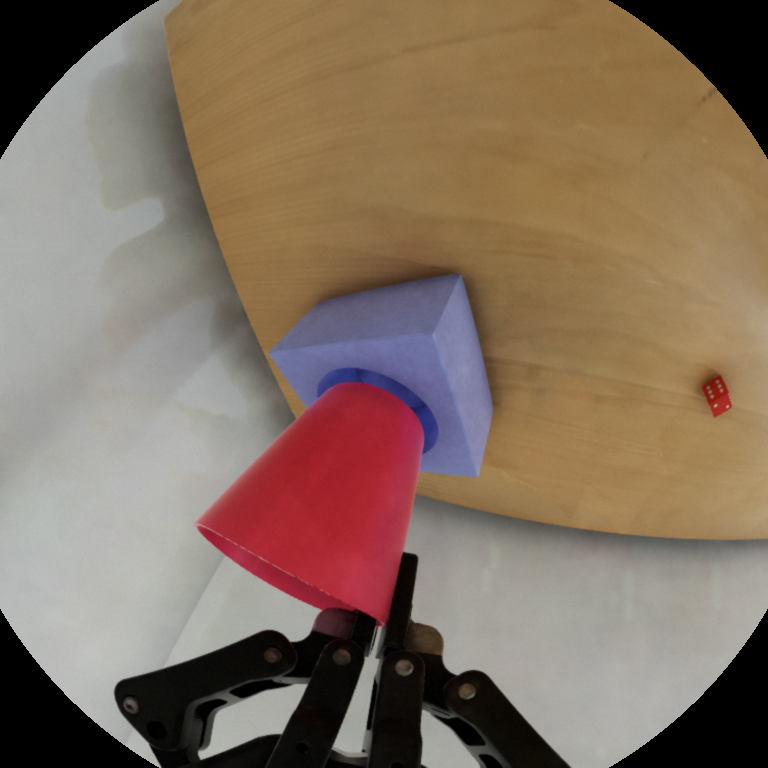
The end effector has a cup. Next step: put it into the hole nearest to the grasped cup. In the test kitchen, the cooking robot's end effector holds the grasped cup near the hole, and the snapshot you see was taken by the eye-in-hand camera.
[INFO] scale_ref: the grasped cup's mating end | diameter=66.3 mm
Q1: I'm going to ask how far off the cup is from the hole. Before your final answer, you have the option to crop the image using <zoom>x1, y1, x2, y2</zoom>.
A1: <zoom>250, 320, 570, 640</zoom>
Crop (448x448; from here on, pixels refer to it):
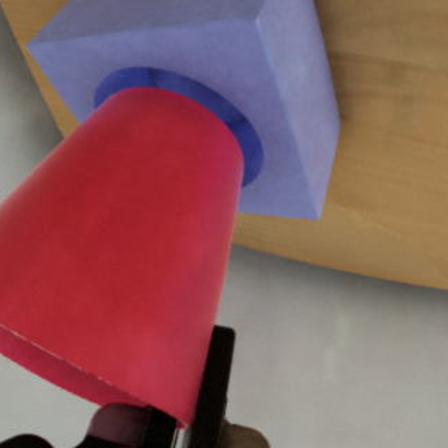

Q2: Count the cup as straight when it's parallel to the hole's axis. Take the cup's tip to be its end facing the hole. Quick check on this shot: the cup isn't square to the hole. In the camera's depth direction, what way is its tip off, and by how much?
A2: Away from the camera, 7°

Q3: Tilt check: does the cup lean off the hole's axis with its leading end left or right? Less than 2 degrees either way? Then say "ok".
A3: ok

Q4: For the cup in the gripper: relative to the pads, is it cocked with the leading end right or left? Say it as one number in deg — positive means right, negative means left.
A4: +8
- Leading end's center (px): [167, 149]
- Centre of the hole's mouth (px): [174, 137]
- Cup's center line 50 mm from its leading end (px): [104, 267]
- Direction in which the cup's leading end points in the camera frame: [0.33, -0.60, 0.73]
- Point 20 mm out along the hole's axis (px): [151, 181]
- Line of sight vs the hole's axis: 57 degrees
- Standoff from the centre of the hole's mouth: 6 mm
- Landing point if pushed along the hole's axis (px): [174, 136]
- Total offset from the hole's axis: 0 mm
